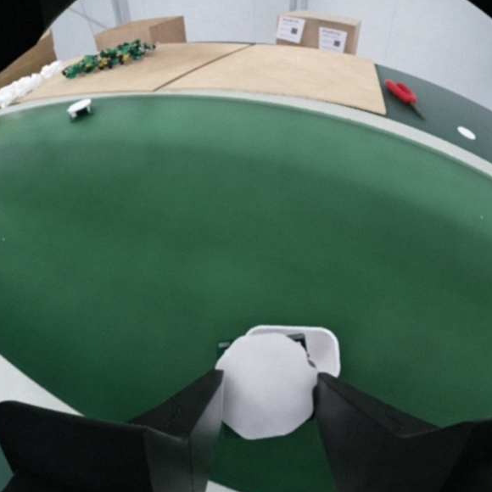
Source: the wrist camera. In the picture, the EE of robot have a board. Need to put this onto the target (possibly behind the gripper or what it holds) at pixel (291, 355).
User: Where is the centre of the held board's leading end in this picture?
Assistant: x=265, y=384
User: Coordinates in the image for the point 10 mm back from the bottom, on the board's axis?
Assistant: x=269, y=384
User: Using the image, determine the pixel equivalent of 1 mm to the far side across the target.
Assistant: 2.2
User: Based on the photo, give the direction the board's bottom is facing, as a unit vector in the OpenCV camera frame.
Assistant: [-0.07, 0.25, 0.96]
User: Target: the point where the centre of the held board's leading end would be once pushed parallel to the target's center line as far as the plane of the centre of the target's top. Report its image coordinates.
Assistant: x=265, y=388
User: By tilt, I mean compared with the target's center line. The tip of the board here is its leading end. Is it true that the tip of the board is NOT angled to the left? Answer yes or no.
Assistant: no
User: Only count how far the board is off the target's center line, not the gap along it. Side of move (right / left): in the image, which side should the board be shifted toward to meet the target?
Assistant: Right
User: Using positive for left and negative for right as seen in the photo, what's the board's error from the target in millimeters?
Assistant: +6.5 mm
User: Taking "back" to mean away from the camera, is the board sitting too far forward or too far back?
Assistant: too far forward
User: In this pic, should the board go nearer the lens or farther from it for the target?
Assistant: Farther
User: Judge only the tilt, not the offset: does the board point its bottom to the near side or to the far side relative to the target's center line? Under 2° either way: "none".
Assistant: far side
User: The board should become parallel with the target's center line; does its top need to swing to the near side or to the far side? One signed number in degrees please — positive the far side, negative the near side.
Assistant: 11
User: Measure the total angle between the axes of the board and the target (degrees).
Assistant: 14°
